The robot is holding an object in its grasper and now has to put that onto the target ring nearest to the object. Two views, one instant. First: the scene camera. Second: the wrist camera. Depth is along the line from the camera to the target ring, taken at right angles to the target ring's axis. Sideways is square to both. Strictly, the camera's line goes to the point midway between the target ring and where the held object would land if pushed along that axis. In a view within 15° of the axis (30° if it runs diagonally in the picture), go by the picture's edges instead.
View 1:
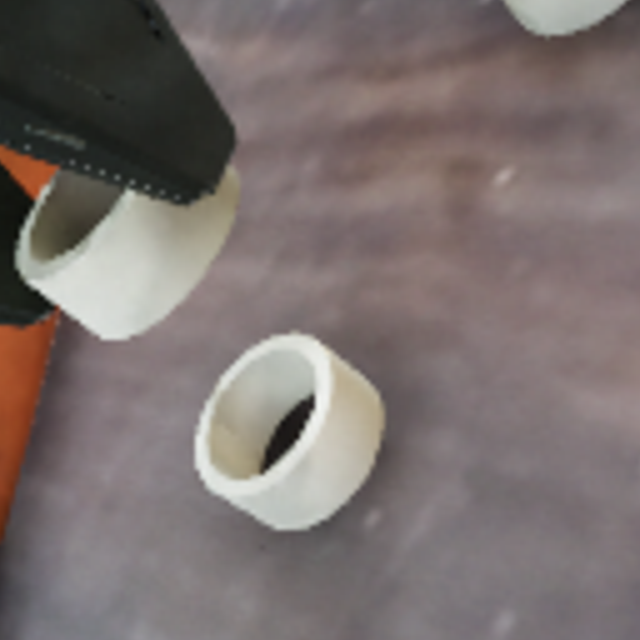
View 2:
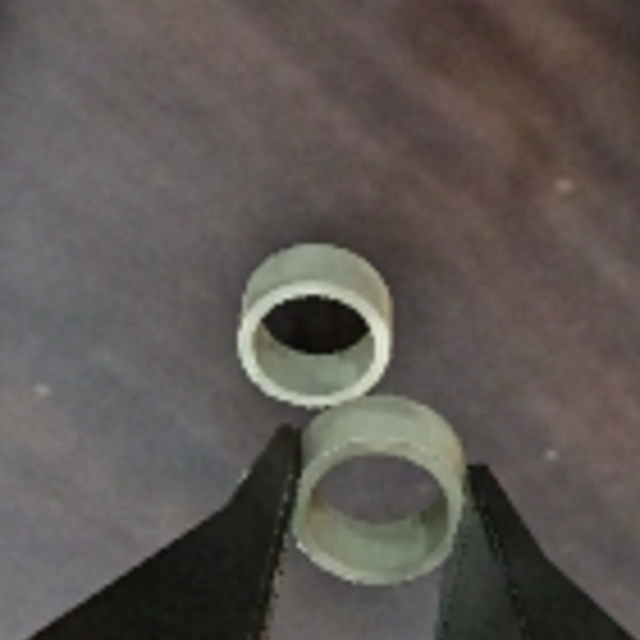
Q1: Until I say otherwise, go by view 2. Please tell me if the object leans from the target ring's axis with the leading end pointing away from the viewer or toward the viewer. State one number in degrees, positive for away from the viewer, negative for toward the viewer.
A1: 7
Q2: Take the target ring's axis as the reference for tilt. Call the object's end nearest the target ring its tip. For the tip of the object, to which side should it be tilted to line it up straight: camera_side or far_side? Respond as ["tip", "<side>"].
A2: ["tip", "camera_side"]
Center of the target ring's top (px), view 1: (260, 413)
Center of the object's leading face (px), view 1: (164, 252)
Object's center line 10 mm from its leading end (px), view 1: (88, 188)
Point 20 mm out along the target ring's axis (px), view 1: (136, 329)
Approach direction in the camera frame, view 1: [0.65, 0.37, 0.67]
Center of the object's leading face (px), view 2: (379, 467)
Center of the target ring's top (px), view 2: (314, 346)
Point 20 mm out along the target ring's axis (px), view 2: (306, 438)
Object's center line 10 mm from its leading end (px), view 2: (377, 514)
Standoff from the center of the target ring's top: 25 mm
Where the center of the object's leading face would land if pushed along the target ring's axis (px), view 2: (381, 349)
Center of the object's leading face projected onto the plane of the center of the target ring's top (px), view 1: (321, 370)
